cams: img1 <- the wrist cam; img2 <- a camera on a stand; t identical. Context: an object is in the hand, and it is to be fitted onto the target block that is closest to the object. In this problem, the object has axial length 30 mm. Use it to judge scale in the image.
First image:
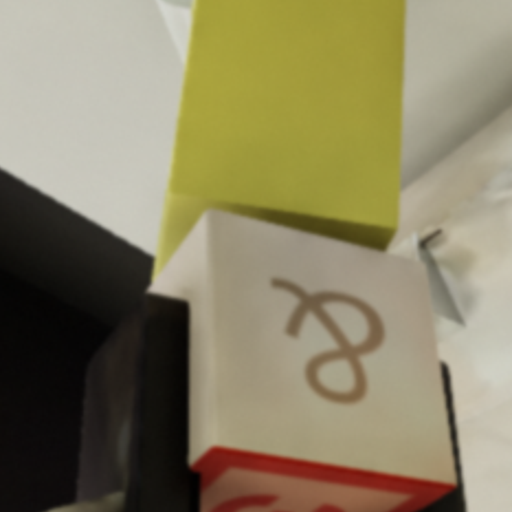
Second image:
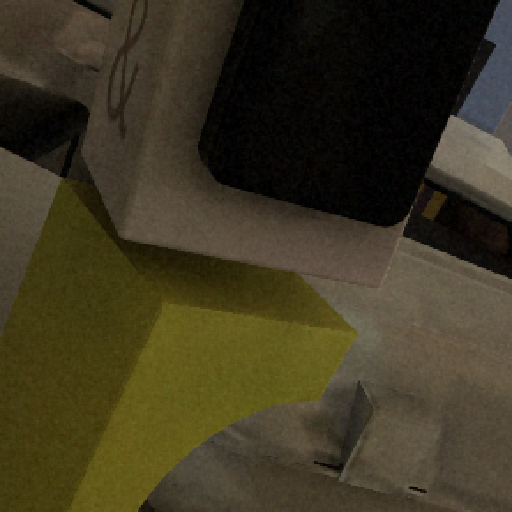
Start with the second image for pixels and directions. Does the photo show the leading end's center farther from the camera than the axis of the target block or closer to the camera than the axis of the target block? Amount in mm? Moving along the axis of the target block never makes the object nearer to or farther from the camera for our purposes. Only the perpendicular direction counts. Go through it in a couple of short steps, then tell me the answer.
The second image: leading end at (221,219), target block at (209,254)
The first image: leading end at (266,294), target block at (265,265)
Let g be the gap along the axis, d the offset away from the second image's camera, and s the offset to the right in the second image
s ≈ -0.6 mm
In the second image it looks 4.3 mm out along the axis: 0.95 g + 0.32 d = 4.3
In the first image it looks 0.5 mm across the axis (right is positive): 0.7 d - 0.72 s = 0.5
Solving: g = 4.5 mm, d = 0.1 mm
So: farther, 0.1 mm
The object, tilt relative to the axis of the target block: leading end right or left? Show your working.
Leading end at (221,219)
10 mm back along its center line: (246,136)
If it were straight, that would be at (258,141)
The difference has a component of 13.4 px left
At about 8.91 px/mm, that's 13.4 / 8.91 = 1.5 mm
Its tail end leans asin(1.5 / 10) = 9° that way, so its leading end points right
So: right
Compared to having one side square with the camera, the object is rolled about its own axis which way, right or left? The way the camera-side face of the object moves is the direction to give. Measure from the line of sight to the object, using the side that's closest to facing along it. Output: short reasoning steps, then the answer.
Across its leading end, its midline runs from (96,192) to (334,243)
Square to the camera, that would run from (97,181) to (343,256)
So it's rolled about 20° right
So: right
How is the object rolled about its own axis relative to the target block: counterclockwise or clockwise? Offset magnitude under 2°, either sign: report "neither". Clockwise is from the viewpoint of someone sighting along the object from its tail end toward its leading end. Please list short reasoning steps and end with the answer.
Across its leading end, its midline runs from (96,192) to (334,243)
Matched to the target block, that would run from (107,206) to (318,230)
So it's rolled about 17° clockwise
So: clockwise
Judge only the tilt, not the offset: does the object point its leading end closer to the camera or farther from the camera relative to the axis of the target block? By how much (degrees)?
closer, 1°
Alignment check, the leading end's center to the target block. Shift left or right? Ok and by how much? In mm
right, 0.6 mm
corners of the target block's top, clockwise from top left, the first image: (166,191), (401,229), (346,325), (148,296)
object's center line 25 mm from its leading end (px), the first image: (275,475)
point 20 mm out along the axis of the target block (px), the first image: (251,407)
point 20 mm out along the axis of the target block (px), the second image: (284,98)
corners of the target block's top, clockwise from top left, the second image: (59,174), (244,219), (361,335), (161,303)
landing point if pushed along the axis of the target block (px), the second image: (205,252)
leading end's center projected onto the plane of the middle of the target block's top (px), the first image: (269,264)
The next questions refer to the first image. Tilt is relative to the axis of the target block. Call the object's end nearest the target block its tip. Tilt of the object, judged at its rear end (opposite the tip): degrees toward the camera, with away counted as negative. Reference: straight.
5°
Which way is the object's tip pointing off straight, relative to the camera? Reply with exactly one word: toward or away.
away
